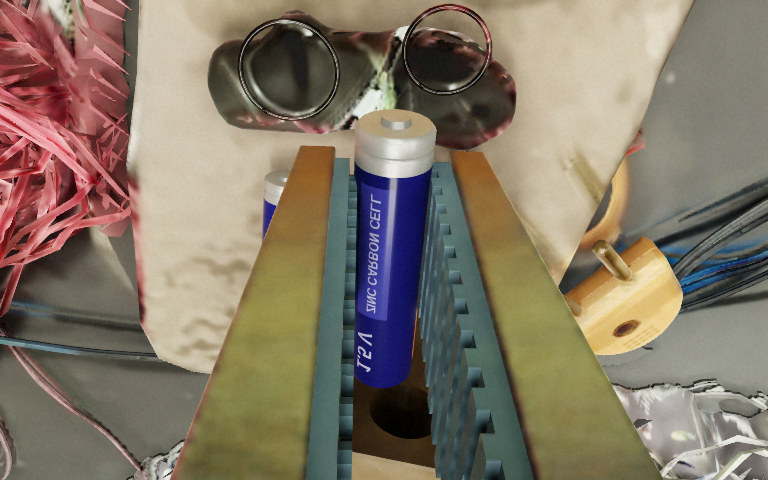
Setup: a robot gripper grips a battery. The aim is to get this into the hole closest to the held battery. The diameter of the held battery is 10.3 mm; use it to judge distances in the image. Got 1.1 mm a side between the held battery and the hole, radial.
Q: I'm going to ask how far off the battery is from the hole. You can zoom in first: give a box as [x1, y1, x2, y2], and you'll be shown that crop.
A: [160, 90, 550, 480]
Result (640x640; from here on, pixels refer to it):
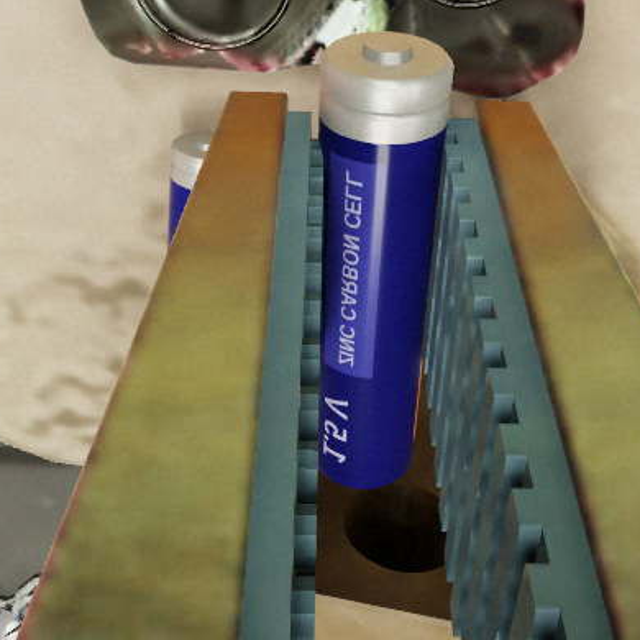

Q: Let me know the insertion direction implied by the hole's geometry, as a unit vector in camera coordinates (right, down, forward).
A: [-0.14, 0.87, 0.47]

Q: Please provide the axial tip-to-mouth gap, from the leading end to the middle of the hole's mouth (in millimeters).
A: 6.9

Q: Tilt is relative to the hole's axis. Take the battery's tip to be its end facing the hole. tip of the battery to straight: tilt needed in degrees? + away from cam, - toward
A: -7°

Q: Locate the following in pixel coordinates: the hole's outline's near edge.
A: [395, 570]

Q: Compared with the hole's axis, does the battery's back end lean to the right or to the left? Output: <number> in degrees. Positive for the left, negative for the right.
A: 4

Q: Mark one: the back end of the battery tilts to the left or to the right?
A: left

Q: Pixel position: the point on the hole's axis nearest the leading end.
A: [413, 475]

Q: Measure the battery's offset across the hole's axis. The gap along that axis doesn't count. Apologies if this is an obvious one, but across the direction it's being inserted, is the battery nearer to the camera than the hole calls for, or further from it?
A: further

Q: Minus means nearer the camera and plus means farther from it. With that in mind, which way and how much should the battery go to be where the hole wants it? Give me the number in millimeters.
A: -1.5 mm

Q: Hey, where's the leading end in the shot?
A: [362, 453]

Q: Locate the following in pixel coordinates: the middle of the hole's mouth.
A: [402, 525]

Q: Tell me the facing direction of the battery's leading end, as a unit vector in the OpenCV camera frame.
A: [-0.05, 0.83, 0.56]

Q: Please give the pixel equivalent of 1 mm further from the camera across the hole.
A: 6.9
